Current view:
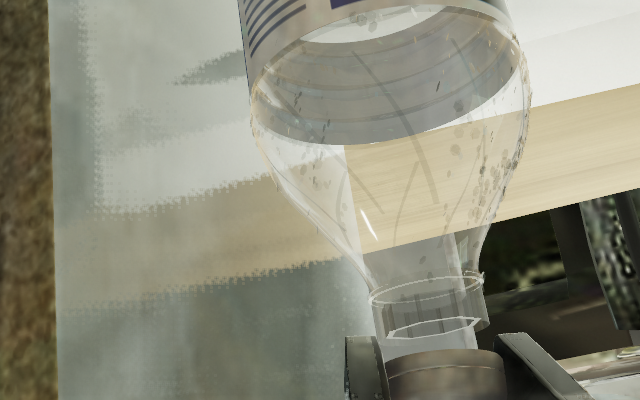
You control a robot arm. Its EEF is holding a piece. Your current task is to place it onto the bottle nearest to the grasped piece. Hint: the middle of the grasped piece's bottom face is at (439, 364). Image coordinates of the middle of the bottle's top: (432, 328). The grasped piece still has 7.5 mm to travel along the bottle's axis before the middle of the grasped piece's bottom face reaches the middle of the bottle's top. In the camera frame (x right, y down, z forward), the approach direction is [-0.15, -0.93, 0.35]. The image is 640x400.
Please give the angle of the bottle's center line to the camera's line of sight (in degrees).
80
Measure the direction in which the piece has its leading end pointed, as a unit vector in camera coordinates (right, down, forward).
[-0.06, -0.90, 0.43]
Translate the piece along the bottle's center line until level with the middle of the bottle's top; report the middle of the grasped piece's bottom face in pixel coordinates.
(432, 329)
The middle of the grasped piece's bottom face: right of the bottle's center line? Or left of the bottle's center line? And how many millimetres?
0.1 mm left
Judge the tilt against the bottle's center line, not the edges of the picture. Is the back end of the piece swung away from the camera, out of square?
No
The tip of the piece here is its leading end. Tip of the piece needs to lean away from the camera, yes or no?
No
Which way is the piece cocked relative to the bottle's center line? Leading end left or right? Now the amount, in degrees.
4 degrees right
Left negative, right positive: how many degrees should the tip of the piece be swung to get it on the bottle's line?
-4°
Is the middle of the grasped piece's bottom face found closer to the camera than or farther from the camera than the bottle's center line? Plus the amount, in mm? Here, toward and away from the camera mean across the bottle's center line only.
1.5 mm farther
